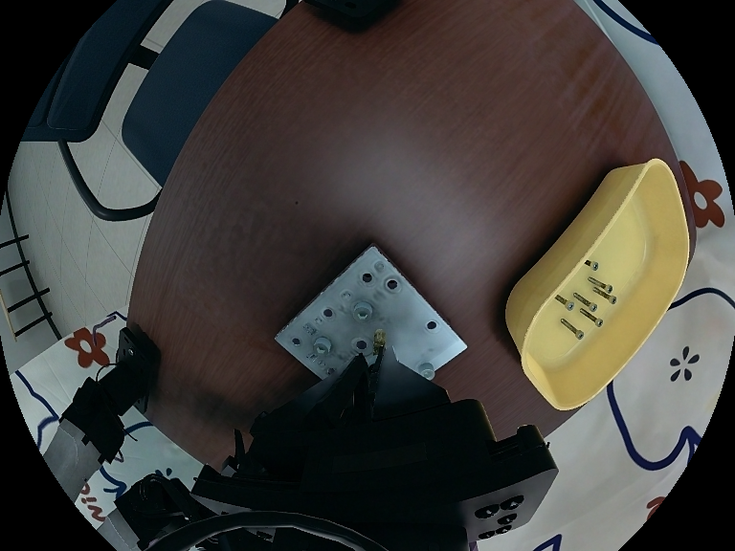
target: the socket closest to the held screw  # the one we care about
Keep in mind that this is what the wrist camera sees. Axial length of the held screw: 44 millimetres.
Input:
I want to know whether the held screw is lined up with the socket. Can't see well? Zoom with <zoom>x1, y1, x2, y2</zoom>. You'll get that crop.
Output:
<zoom>330, 270, 430, 370</zoom>
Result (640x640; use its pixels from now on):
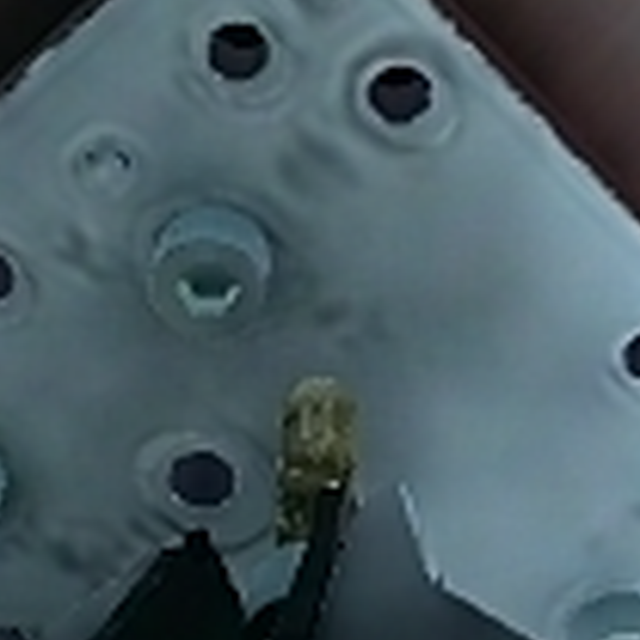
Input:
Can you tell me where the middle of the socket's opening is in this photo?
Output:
(202, 481)
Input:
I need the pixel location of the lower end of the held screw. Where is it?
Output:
(318, 403)
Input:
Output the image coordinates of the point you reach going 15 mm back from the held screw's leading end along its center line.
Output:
(317, 476)
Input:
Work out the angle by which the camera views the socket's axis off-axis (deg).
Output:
34
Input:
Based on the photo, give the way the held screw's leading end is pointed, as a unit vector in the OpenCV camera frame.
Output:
[0.05, -0.30, 0.95]
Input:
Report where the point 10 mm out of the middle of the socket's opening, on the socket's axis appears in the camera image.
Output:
(194, 528)
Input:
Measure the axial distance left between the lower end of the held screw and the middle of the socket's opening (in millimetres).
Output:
9.4
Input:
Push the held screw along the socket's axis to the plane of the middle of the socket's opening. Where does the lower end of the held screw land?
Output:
(320, 362)
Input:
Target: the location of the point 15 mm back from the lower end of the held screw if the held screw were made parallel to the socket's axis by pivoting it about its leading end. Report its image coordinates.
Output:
(315, 477)
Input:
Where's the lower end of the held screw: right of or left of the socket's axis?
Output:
right
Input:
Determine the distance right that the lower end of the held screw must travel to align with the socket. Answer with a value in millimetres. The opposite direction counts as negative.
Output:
-12.2
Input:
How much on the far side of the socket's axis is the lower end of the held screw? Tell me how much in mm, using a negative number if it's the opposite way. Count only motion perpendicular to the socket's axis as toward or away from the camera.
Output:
-18.3
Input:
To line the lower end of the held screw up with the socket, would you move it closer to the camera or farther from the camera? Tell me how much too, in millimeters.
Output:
18.3 mm farther
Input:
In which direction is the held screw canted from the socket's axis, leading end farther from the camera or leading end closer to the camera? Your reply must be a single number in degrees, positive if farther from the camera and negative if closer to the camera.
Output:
+1
